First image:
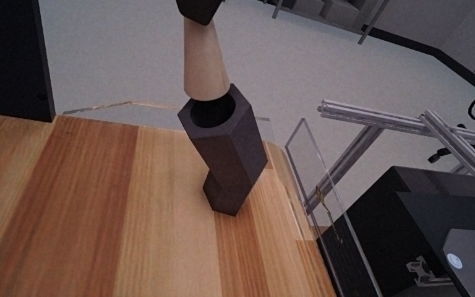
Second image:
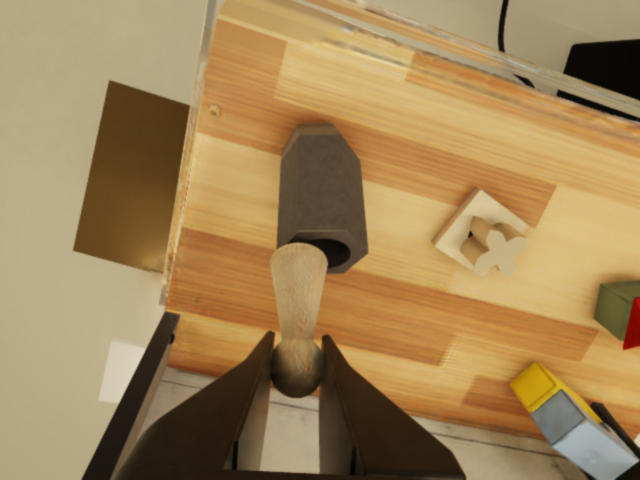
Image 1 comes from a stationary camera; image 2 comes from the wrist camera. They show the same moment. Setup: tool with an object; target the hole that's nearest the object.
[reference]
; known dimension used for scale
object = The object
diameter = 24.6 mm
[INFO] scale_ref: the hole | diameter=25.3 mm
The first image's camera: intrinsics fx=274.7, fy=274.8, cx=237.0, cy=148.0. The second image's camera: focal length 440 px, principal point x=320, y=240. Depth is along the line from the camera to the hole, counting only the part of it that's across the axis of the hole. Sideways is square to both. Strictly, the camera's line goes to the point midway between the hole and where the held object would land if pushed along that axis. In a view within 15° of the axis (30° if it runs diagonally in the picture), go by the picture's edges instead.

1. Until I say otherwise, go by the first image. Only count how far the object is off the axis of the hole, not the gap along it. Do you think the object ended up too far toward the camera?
No
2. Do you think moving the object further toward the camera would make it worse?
No
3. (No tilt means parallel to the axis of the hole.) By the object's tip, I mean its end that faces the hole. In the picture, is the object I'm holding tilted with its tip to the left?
Yes
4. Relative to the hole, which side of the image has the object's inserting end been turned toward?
Left
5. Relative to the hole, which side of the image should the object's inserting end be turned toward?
Right
